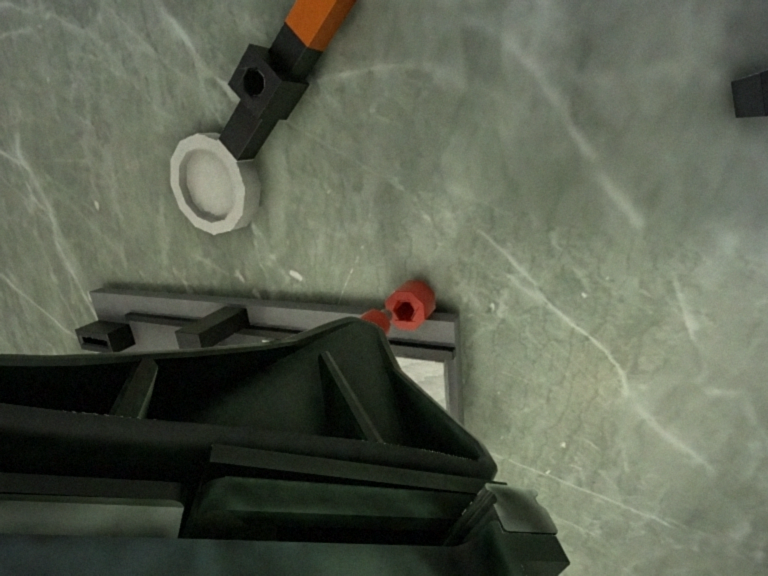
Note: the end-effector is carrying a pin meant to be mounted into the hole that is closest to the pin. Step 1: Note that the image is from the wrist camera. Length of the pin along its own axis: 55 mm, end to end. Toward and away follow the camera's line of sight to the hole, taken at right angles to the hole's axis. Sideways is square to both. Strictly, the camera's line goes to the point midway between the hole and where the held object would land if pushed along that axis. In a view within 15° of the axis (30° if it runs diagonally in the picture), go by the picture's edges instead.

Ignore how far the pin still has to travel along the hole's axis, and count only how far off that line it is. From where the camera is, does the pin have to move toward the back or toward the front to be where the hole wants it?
front
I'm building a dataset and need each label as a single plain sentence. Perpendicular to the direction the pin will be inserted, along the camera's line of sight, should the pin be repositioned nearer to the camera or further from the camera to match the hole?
It should be repositioned nearer to the camera.
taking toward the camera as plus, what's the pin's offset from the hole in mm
-3.4 mm
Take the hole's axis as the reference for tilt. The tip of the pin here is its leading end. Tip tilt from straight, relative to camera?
4° away from the camera.
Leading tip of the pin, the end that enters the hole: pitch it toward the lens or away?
Toward the lens
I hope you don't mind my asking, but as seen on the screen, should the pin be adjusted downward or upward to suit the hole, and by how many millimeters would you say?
Downward, 3.9 mm
